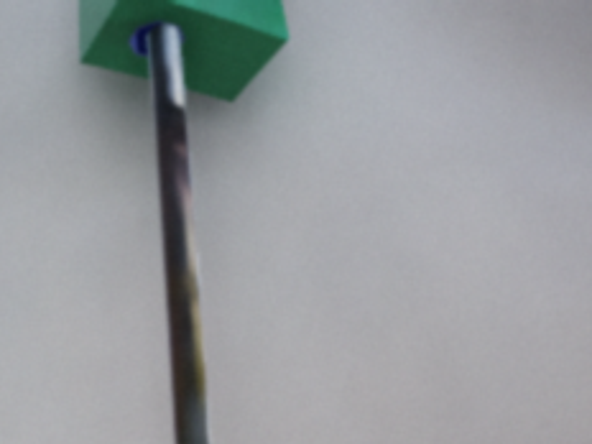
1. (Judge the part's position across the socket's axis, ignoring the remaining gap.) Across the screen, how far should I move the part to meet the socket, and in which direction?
1.7 mm to the left
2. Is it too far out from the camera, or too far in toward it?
Too far in toward the camera, 3.8 mm.
